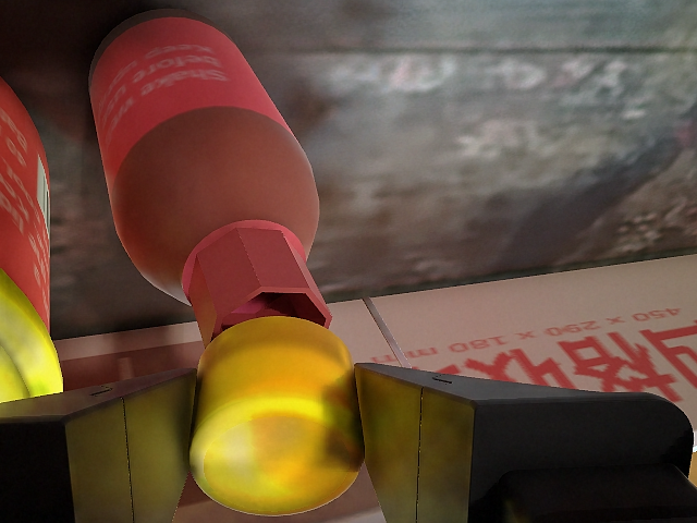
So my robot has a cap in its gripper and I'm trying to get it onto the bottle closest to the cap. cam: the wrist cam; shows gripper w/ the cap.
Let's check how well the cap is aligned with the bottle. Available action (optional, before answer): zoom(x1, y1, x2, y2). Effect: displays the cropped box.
zoom(90, 200, 400, 510)
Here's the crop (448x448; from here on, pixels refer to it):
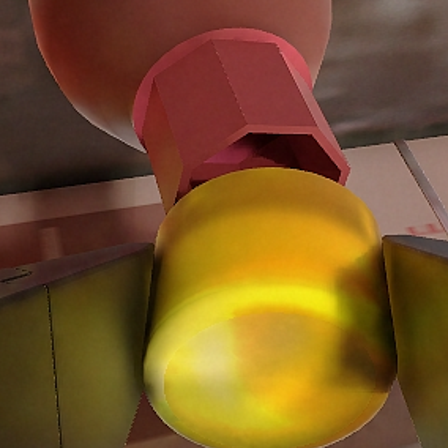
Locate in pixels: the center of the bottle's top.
[261, 196]
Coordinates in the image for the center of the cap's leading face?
[269, 245]
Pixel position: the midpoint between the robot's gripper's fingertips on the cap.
[280, 262]
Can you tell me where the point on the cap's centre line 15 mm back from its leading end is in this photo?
[270, 319]
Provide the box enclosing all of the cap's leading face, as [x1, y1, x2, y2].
[160, 161, 377, 319]
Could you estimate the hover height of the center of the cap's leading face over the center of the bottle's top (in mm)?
5
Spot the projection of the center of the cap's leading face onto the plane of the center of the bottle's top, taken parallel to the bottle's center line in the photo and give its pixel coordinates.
[261, 222]
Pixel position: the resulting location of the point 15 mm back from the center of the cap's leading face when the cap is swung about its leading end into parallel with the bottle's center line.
[298, 317]
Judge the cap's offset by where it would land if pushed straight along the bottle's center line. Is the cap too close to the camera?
No.
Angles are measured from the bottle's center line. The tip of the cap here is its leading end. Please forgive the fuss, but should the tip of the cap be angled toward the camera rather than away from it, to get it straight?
Yes
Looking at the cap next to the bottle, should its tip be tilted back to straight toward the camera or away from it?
Its tip should be tilted back toward the camera.
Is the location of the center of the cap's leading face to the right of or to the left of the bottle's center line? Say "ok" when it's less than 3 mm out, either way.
ok
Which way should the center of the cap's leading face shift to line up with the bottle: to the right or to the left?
Right
